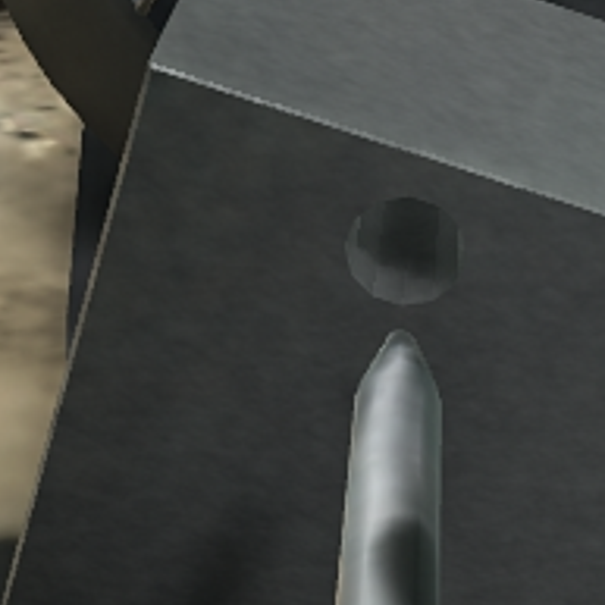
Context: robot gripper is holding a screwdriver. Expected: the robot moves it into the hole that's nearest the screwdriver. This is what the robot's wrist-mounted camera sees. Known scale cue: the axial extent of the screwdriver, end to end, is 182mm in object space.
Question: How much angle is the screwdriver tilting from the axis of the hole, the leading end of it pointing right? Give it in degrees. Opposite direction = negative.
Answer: -1.5

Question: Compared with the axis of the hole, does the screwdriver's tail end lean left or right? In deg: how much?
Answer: right, 1.5 degrees

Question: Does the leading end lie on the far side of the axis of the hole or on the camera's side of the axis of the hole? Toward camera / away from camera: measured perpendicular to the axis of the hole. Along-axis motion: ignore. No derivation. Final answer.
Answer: camera's side

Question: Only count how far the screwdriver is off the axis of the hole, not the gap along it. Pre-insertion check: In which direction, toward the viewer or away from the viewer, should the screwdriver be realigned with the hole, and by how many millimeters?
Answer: Away from the viewer, 4.8 mm
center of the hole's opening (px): (405, 252)
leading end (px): (400, 340)
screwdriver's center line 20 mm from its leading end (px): (393, 489)
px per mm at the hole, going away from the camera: 9.5
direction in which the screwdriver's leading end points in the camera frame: [0.04, -0.49, 0.87]
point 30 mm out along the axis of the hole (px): (386, 437)
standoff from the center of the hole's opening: 23.6 mm
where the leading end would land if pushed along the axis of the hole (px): (414, 205)
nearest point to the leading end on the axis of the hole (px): (391, 391)
